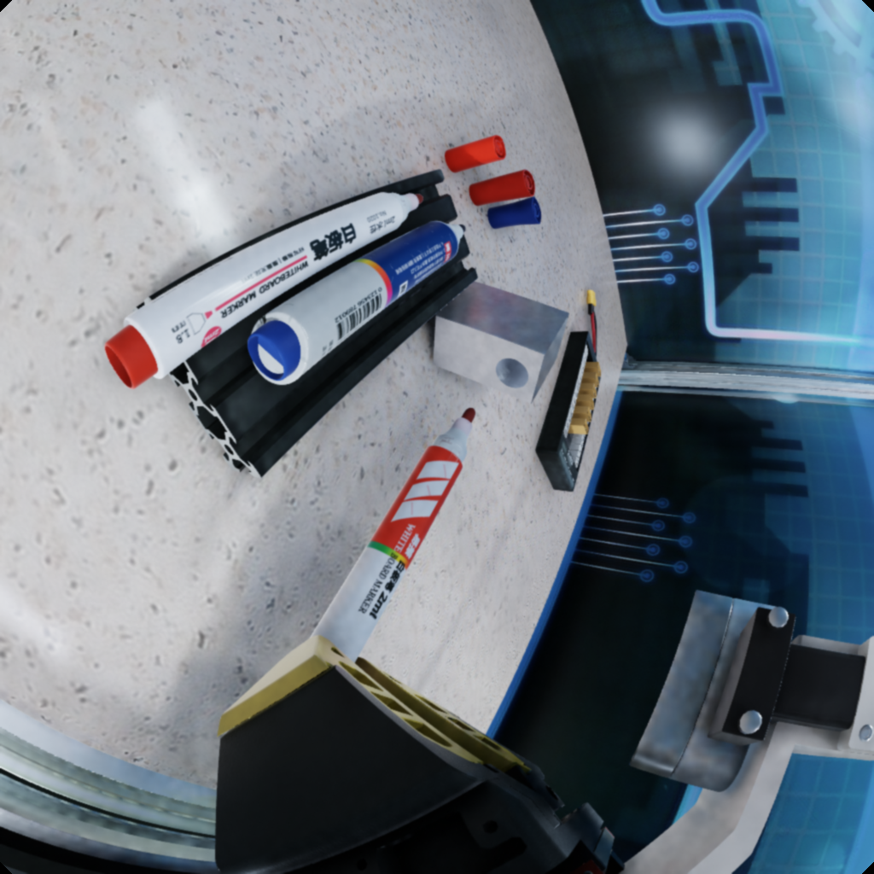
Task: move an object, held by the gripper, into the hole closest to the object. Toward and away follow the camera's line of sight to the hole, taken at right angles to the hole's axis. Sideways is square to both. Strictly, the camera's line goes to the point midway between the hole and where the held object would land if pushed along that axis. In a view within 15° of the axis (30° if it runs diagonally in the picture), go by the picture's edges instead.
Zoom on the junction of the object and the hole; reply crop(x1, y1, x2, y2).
crop(300, 300, 560, 560)
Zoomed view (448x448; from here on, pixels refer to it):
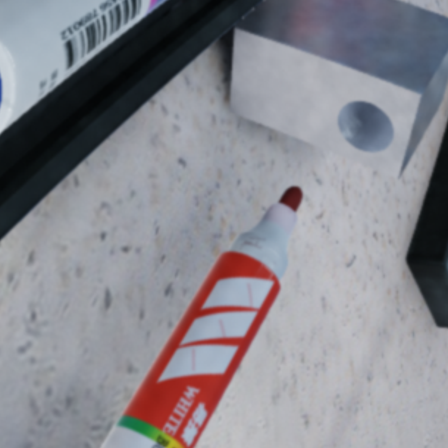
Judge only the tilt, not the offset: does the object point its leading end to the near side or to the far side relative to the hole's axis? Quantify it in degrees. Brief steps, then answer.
Leading end at (298, 187)
50 mm back along its center line: (196, 364)
If it were straight, that would be at (185, 342)
The difference has a component of 14.3 px to the far side
At about 2.35 px/mm, that's 14.3 / 2.35 = 6.1 mm
Its back end leans asin(6.1 / 50) = 7° that way, so its leading end points to the near side
Answer: Near side, 7 degrees
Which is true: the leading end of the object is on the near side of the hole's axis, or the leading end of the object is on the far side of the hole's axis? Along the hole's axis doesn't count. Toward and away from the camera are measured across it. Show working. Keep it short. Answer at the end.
Leading end at (298, 187), hole at (365, 127)
Gap along the axis ≈ 33.8 mm
Pushed straight in, it lands at (352, 113)
Its miss has a component of 3.9 px to the near side
Scale that way ≈ 2.87 px/mm
Offset = 3.9 / 2.87 = 1.4 mm
Answer: Near side
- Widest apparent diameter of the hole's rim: 60 px
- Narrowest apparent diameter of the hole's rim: 46 px
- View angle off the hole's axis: 40 degrees
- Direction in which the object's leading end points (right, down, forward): [0.45, -0.74, 0.50]
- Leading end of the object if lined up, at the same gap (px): (313, 203)
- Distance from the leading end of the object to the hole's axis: 5.2 mm
